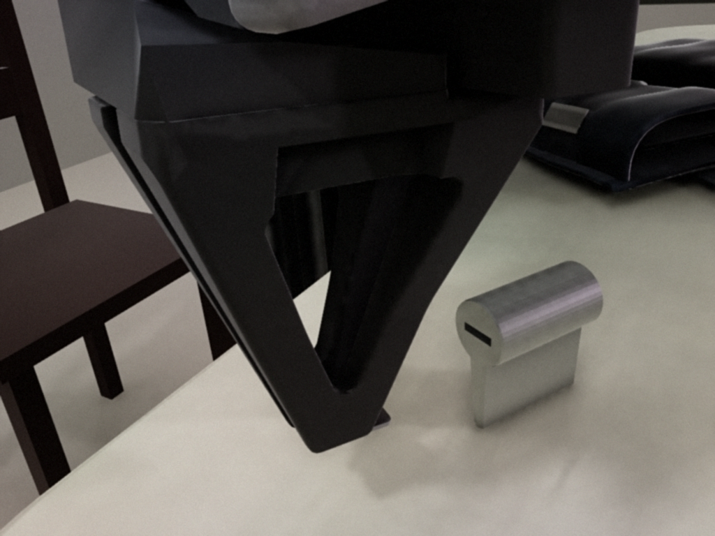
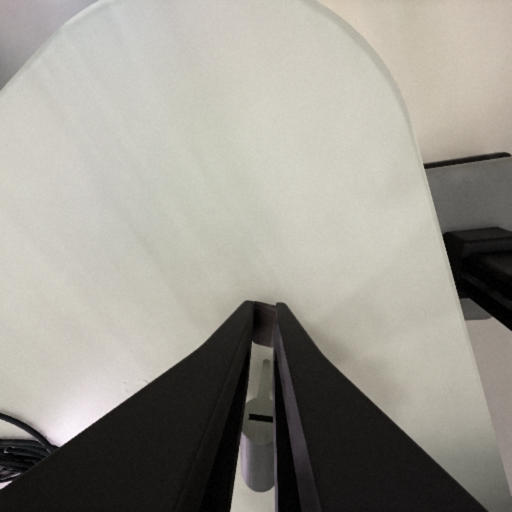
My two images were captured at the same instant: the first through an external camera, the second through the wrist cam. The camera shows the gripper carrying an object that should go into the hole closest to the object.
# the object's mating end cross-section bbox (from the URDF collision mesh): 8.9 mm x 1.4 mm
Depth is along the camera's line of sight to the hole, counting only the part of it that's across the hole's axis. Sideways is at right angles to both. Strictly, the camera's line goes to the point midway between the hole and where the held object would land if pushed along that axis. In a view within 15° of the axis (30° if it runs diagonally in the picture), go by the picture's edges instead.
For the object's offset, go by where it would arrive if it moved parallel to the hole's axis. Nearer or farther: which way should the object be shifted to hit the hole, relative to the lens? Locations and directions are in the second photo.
Nearer
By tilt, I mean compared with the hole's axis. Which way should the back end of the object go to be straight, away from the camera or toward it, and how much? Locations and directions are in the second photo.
Away from the camera, 7.7 degrees.
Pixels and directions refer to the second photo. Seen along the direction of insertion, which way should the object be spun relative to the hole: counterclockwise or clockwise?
It should be spun counterclockwise.
